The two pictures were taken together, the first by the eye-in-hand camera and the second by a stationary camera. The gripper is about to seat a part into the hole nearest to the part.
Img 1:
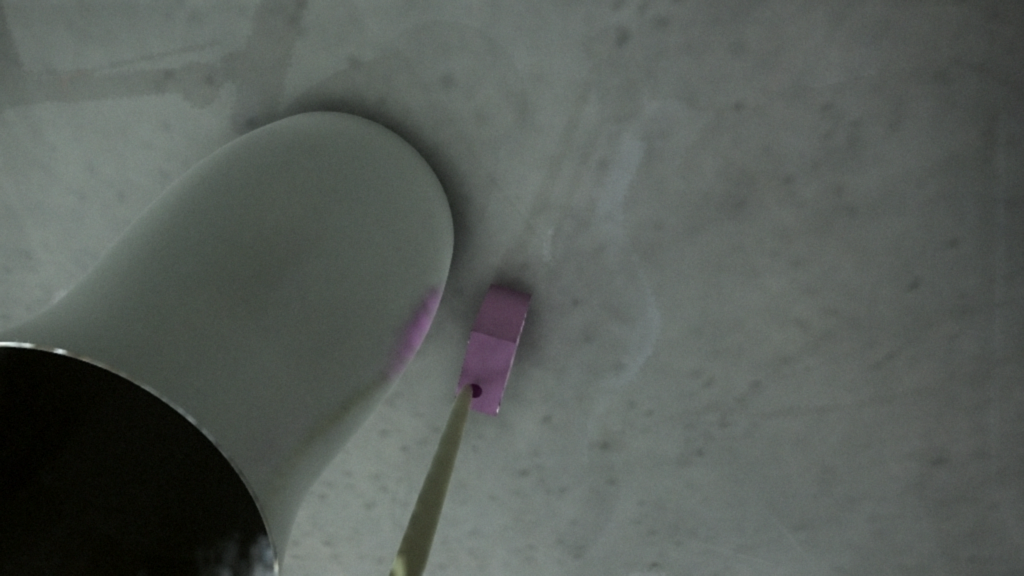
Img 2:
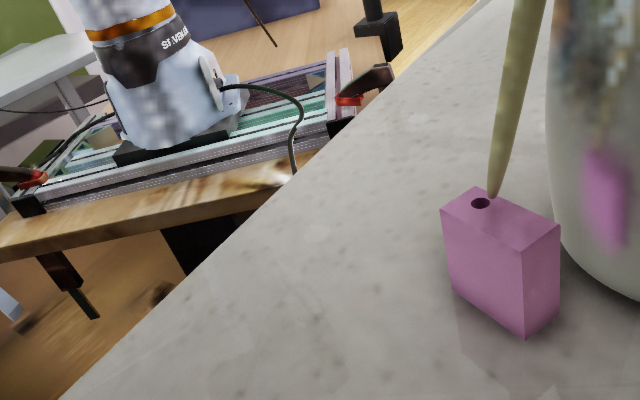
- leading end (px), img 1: (468, 386)
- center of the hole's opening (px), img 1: (474, 390)
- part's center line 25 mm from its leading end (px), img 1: (460, 410)
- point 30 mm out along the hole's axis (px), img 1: (454, 444)
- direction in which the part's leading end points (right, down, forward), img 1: [0.05, -0.18, 0.98]
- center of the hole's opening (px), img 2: (480, 203)
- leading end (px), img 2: (491, 197)
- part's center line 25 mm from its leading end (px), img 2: (504, 131)
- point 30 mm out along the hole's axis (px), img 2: (471, 109)
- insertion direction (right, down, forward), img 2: [0.26, 0.80, 0.54]
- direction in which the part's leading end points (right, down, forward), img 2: [0.14, 0.64, 0.75]
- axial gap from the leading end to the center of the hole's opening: 2 mm
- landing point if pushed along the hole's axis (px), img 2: (491, 202)
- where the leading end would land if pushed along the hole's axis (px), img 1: (469, 383)

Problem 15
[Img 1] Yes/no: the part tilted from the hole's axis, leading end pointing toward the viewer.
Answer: no

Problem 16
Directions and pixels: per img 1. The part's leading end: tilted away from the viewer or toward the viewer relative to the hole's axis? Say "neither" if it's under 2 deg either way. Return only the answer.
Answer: away

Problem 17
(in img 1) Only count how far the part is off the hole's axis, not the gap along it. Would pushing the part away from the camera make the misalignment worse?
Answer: No

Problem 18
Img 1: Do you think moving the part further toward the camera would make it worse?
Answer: Yes
